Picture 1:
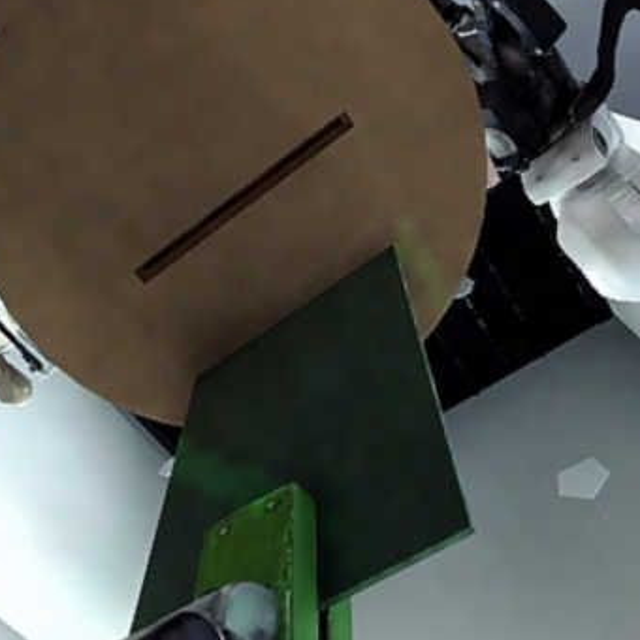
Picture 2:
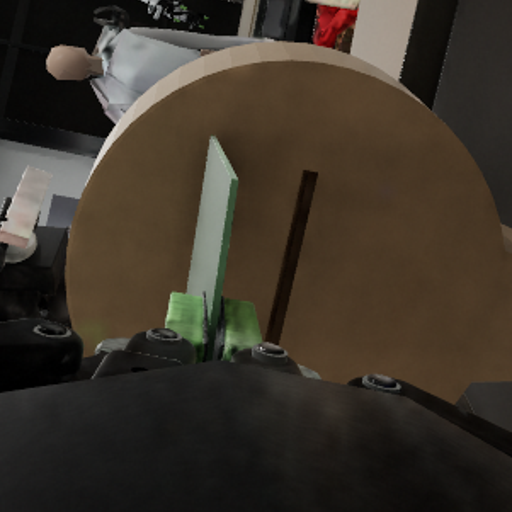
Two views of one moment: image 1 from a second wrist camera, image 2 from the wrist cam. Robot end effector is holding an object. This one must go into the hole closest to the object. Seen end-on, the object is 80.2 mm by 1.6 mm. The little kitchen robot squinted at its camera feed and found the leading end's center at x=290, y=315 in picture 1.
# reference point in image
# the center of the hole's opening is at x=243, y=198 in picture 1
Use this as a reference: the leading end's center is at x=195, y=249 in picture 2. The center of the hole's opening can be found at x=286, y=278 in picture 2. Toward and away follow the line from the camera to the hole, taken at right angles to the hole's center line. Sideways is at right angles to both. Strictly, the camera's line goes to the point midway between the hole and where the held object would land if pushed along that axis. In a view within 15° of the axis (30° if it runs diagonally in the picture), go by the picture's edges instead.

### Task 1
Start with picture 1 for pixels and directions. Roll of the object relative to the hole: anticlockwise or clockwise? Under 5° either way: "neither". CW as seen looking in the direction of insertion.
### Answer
neither

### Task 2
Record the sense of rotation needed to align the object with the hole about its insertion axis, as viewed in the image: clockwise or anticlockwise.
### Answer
clockwise

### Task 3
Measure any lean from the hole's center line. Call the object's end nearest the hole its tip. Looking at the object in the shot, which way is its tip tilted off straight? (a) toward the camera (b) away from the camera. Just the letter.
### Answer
a

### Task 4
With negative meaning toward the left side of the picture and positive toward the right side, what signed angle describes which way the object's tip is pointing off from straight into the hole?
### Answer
+13°

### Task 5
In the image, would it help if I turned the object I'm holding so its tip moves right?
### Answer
No

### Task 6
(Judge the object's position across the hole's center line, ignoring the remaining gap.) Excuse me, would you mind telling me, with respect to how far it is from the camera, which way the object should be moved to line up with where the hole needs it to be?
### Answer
Nearer the camera

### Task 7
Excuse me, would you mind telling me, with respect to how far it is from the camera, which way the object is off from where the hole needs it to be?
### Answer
Too far from the camera

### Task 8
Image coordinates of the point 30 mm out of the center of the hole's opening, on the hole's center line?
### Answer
x=253, y=216

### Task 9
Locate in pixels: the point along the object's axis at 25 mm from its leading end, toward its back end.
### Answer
x=288, y=354

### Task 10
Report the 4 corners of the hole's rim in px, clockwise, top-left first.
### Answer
x=133, y=271, x=345, y=110, x=354, y=125, x=144, y=284

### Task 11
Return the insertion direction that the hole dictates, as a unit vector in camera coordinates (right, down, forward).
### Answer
[-0.18, -0.34, 0.92]

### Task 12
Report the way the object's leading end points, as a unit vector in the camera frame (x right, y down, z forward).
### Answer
[0.00, -0.49, 0.87]

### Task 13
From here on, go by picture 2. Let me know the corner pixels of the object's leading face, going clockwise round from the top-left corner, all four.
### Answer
x=210, y=135, x=215, y=135, x=179, y=369, x=174, y=368

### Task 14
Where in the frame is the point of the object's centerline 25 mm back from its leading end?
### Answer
x=196, y=267

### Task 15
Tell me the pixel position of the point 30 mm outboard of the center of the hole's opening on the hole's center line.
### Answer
x=296, y=324

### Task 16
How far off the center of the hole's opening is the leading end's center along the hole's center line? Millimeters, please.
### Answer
12 mm

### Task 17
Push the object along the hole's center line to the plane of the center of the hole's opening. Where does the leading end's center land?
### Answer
x=195, y=233

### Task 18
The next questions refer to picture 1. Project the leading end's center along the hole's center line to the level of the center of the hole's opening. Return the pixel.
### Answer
x=284, y=304
